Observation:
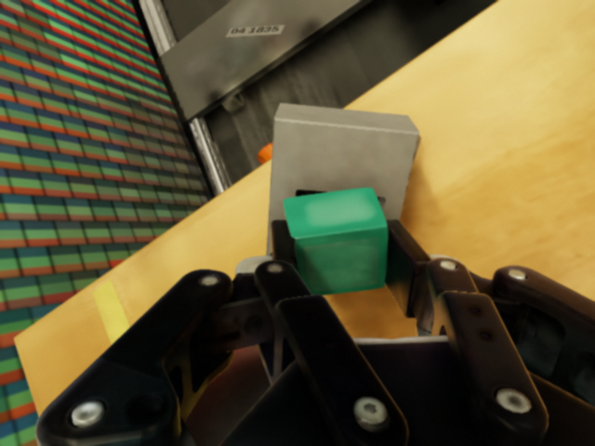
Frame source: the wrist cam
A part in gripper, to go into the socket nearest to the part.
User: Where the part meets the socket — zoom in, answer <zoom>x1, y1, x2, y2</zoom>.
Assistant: <zoom>220, 50, 470, 300</zoom>
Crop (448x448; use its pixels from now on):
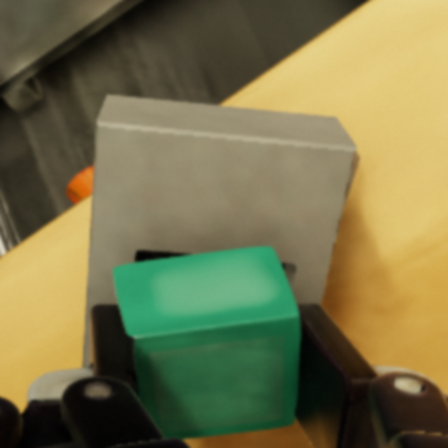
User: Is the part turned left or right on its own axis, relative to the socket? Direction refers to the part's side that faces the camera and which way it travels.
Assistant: left
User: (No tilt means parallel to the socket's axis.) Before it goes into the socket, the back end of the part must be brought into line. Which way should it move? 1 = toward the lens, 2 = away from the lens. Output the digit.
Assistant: 1
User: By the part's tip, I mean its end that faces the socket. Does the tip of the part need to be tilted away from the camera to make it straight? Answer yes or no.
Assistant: yes
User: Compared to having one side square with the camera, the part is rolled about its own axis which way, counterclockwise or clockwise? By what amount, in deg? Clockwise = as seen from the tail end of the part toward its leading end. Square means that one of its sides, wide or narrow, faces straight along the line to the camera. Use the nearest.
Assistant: clockwise, 6°
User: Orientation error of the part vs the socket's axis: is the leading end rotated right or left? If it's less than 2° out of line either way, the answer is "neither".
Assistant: left
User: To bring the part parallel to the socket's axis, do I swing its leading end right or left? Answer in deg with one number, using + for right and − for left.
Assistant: 6
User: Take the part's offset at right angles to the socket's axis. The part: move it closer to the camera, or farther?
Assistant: Farther
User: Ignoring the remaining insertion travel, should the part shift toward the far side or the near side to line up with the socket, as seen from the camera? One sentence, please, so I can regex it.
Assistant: It should shift toward the far side.
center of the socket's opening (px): (206, 322)
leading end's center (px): (195, 310)
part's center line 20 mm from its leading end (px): (208, 373)
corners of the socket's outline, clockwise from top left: (135, 247), (297, 263), (271, 390), (123, 375)
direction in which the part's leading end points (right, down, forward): [-0.07, -0.66, 0.75]
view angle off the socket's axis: 29°
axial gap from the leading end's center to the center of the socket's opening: 13.9 mm
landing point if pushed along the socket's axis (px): (195, 283)
